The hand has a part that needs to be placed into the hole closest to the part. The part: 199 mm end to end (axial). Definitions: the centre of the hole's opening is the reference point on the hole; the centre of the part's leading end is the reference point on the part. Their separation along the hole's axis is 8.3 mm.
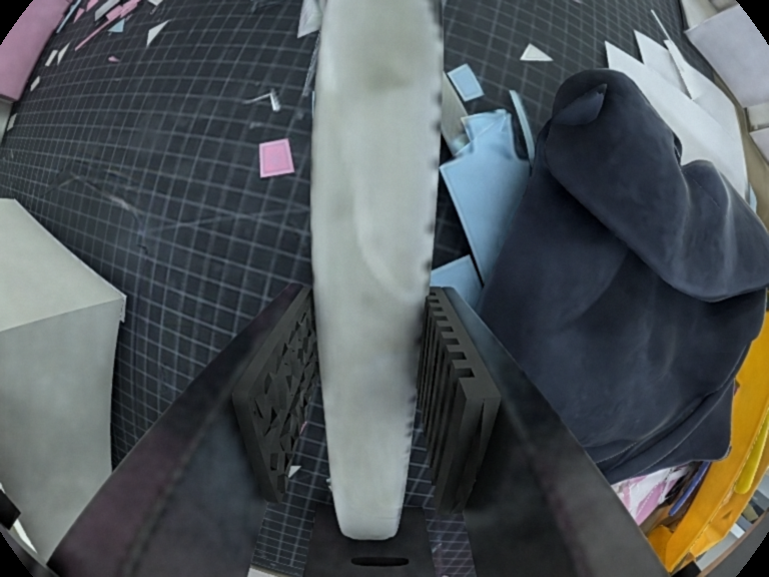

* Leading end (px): [369, 538]
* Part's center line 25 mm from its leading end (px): [369, 516]
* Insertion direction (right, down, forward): [-0.05, 0.99, 0.13]
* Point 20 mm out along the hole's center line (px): [382, 537]
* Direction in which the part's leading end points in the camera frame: [-0.04, 0.92, 0.38]
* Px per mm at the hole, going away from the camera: 1.7
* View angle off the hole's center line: 33°
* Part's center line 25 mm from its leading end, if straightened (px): [370, 503]
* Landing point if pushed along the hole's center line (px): [368, 548]
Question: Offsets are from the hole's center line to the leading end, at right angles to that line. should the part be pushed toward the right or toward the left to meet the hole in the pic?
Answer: toward the right
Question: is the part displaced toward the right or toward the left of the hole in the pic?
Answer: toward the left
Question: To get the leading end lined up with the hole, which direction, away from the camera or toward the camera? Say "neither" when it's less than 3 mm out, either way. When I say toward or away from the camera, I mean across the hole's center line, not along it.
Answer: Toward
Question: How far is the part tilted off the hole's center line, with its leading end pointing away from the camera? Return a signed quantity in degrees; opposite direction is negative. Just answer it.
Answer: 15
